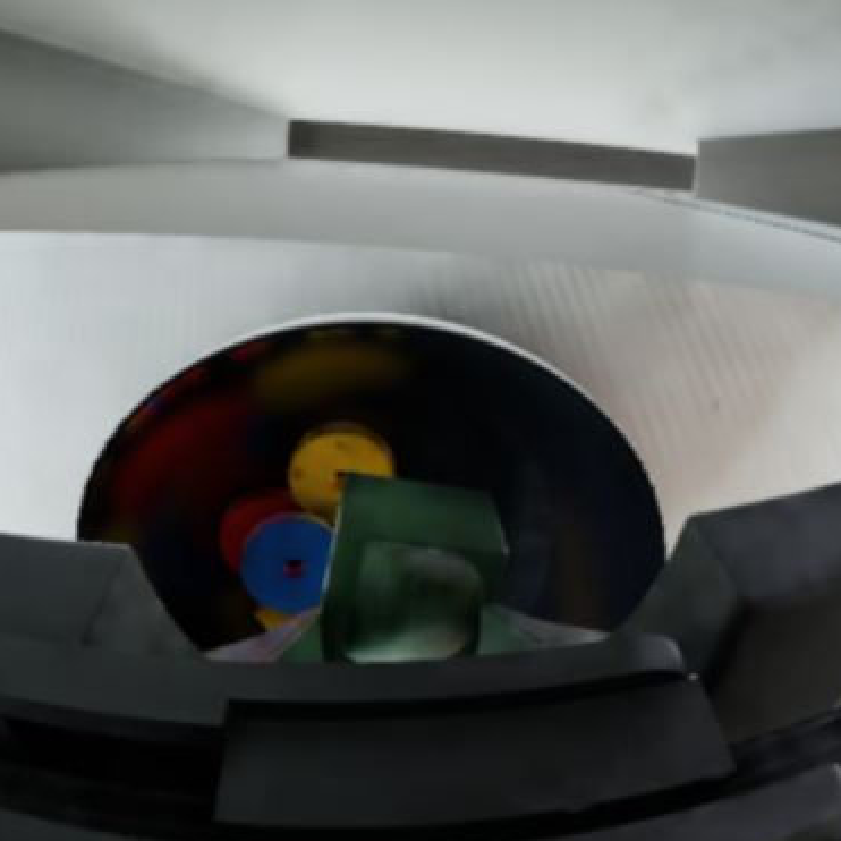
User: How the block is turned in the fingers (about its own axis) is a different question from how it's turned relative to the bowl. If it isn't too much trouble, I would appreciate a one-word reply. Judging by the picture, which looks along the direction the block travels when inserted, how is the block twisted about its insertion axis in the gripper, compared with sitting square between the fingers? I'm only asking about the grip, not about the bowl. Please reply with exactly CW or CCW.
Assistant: CW

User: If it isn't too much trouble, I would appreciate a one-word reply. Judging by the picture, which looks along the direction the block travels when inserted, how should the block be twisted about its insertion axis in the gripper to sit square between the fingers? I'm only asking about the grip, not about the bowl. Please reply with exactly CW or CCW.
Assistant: CCW

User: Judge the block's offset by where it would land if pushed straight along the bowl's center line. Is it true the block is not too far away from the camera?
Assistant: Yes

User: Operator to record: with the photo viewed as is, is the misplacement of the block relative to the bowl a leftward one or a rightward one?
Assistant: Rightward

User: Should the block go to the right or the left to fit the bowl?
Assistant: It should go to the left.

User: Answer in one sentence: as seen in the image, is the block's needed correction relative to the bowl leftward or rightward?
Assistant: Its needed correction is leftward.
